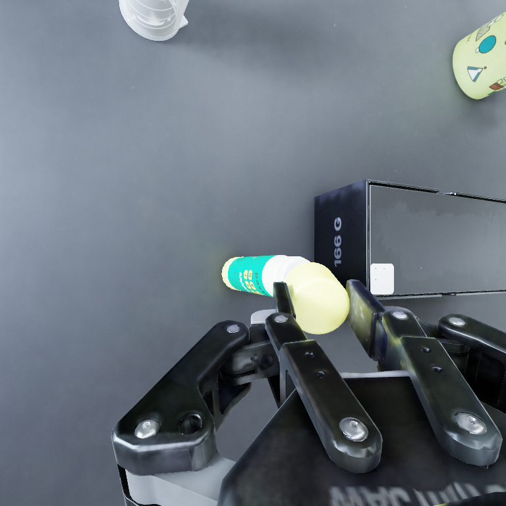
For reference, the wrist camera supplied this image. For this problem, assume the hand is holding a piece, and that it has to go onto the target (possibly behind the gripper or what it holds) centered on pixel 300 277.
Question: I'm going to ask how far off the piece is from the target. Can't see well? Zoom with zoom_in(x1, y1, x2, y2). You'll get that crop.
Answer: zoom_in(260, 230, 380, 350)
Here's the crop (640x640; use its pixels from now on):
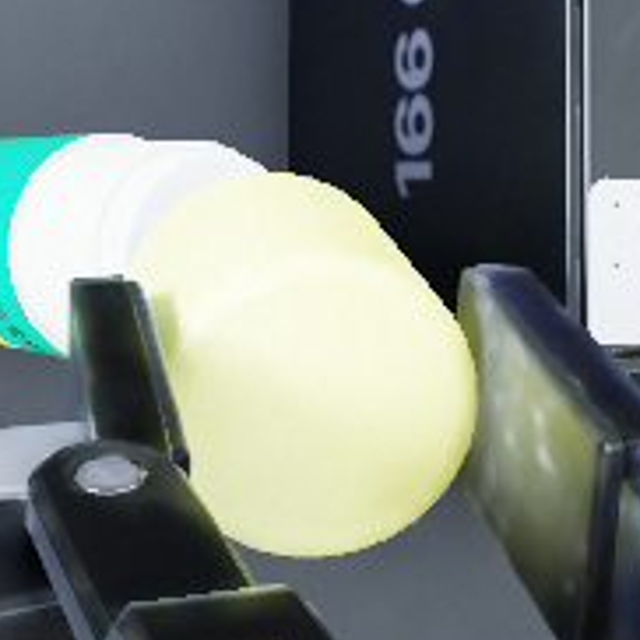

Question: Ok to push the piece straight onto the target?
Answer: Not yet. Swing the piece's rear end 18 degrees toward the top of the picture and 22 degrees to the far side, pivoting on its leading end. Shift the piece 5.4 mm toward the top of the picture. Then push it straight on.

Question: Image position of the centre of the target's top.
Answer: (216, 256)

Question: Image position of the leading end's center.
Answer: (262, 308)

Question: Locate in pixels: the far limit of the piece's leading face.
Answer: (398, 337)

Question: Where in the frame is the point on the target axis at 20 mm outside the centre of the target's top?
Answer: (319, 263)

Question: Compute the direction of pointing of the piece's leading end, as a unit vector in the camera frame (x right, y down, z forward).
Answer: [-0.01, -0.23, 0.97]

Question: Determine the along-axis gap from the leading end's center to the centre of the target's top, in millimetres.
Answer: 11.6 mm
